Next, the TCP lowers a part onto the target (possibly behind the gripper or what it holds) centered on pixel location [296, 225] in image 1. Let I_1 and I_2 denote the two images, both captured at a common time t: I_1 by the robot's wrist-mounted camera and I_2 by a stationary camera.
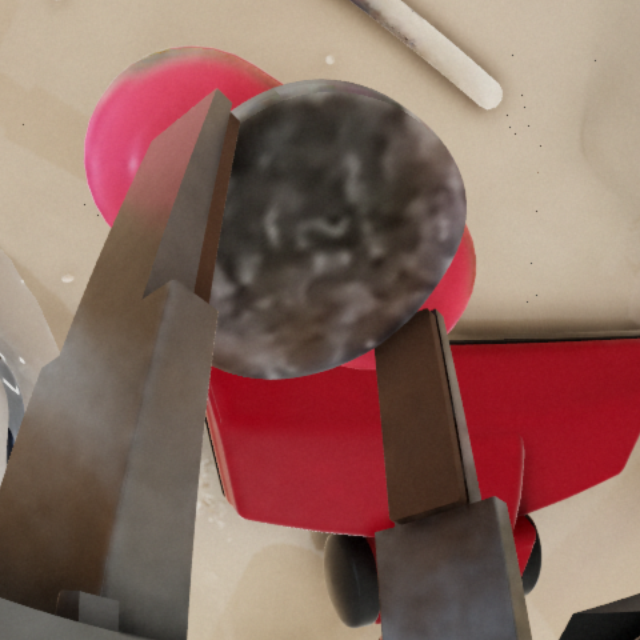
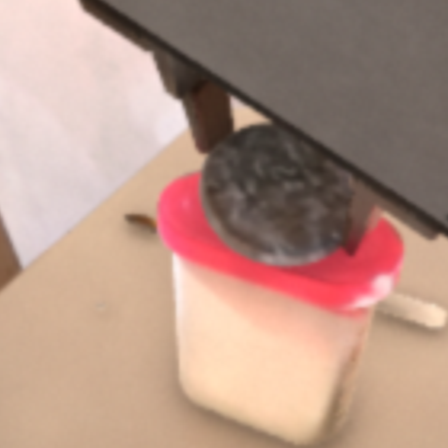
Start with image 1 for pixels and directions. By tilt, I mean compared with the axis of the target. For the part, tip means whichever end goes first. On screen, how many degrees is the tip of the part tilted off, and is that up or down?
14°, up
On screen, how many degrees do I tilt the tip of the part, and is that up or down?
14°, down
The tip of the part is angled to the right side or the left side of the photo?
It is angled to the left side.
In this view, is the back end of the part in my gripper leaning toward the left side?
No
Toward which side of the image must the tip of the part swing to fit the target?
Right
